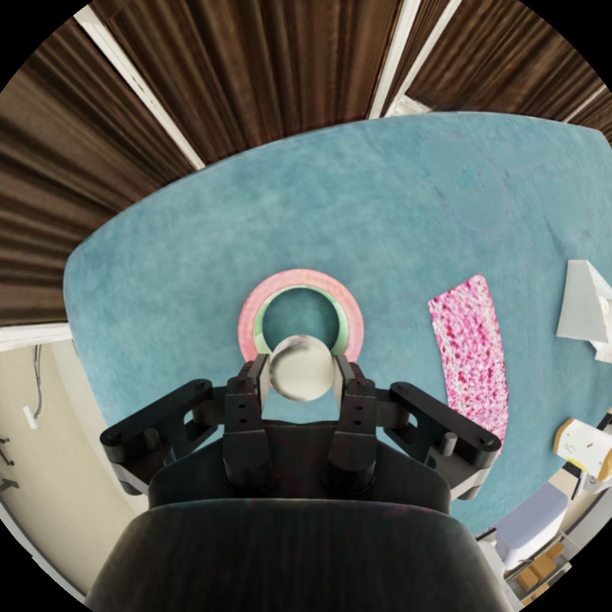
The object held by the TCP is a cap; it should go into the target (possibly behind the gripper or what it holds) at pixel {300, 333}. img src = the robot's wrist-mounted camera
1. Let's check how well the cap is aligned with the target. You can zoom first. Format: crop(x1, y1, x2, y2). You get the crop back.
crop(220, 260, 420, 460)
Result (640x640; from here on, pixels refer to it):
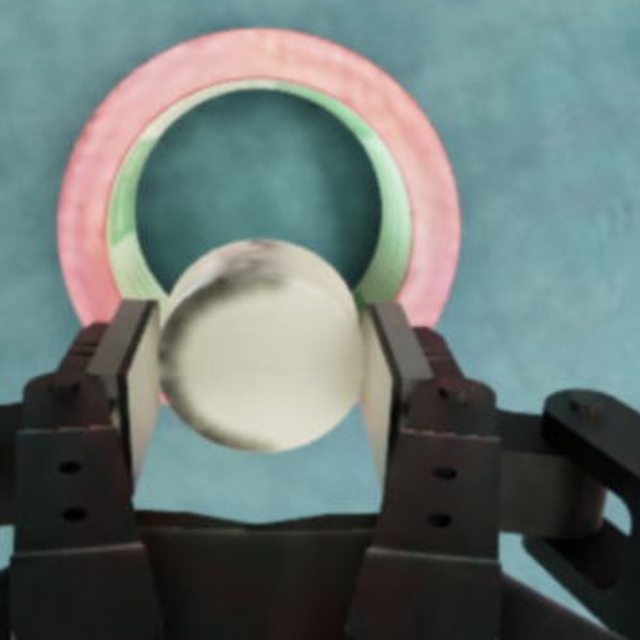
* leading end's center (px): (261, 327)
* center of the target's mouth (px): (258, 234)
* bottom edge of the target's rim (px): (259, 384)
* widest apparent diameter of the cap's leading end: 192 px
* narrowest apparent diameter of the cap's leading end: 169 px
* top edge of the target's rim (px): (258, 77)
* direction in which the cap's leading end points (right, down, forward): [-0.01, -0.25, 0.97]
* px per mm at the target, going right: 4.1
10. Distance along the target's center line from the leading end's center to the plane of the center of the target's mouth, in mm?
Hard to tell when looking along the axis: probably 25 to 46 mm. A side view would settle it.
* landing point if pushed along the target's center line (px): (260, 299)
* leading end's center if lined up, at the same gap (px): (259, 252)
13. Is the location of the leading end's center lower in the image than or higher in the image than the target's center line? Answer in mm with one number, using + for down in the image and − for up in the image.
16.1
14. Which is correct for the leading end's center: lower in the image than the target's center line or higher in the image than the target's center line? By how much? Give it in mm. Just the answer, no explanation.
16.1 mm lower
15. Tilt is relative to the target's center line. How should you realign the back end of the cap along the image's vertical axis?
Tilt it up
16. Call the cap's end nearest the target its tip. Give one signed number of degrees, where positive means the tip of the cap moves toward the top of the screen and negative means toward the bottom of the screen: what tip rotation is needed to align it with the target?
-13
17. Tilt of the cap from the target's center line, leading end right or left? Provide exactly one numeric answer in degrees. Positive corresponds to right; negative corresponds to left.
1
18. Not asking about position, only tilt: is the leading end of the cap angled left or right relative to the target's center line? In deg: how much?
1° right
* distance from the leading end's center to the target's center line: 16.1 mm
